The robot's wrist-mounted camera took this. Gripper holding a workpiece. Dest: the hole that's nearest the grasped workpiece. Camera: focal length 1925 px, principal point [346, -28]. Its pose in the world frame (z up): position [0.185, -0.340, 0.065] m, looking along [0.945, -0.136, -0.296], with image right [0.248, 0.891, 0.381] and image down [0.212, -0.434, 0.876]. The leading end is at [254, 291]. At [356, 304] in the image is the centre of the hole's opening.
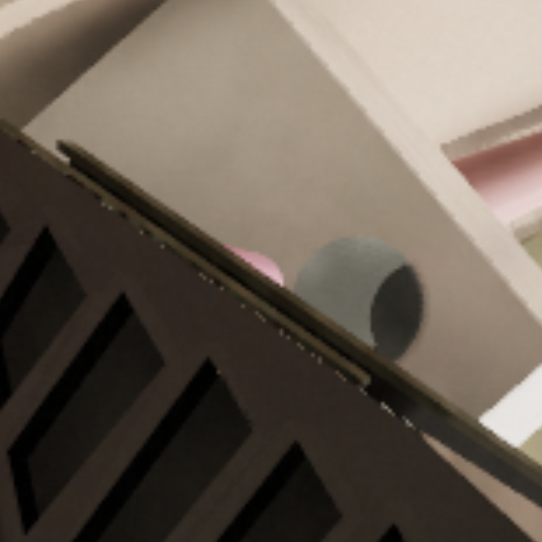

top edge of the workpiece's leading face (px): [261, 254]
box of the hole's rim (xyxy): [291, 235, 423, 374]
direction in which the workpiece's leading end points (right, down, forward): [0.34, 0.24, 0.91]
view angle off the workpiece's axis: 23°
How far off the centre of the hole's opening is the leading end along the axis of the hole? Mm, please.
Hard to tell when looking along the axis: roughly 0 to 11 mm. A look from the side would help.
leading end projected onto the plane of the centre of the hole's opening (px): [282, 296]
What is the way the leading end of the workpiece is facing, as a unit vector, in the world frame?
[0.99, 0.08, 0.07]
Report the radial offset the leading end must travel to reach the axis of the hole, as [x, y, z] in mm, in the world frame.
[0.0, 4.2, 2.4]
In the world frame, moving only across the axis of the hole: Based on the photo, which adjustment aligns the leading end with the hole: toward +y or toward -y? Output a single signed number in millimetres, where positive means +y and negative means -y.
4.2
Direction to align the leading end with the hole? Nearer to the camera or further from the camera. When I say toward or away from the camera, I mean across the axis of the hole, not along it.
nearer
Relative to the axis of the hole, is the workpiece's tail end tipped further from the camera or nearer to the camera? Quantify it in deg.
Unclear from this view: somewhere between 30° nearer and 16° further. I'd look again from closer, or from another side.
